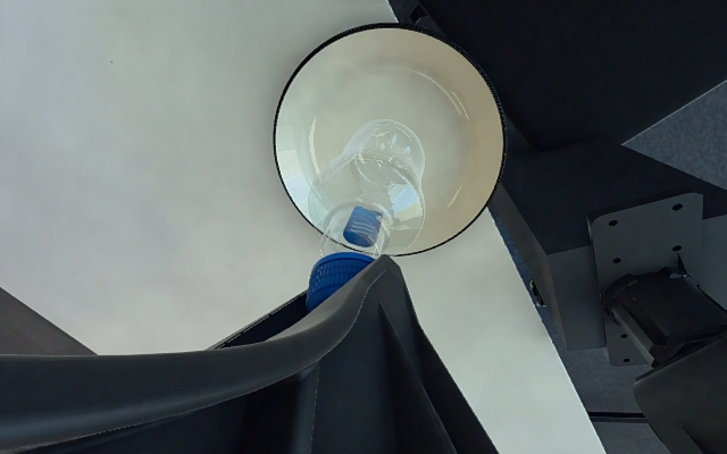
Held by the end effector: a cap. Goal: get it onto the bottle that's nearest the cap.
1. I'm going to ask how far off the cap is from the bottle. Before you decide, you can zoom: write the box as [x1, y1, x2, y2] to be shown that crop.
[280, 210, 410, 340]
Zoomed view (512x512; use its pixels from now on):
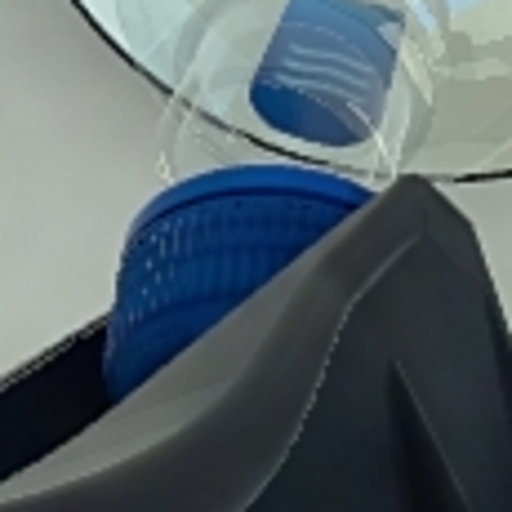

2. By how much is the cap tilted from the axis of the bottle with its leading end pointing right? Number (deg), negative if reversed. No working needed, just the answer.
-12.2

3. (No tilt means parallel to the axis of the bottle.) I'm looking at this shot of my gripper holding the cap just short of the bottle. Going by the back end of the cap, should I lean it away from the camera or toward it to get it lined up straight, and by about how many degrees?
Toward the camera, 8.4°

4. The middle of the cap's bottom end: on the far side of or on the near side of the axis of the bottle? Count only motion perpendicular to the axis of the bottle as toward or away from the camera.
Far side

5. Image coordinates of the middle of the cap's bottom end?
(274, 263)

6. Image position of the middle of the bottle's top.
(270, 171)

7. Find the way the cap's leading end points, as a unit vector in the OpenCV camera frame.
[0.02, -0.68, 0.73]

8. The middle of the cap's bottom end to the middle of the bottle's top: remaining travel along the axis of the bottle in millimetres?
7.2 mm

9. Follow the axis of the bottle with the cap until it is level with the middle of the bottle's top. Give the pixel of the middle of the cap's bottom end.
(288, 221)
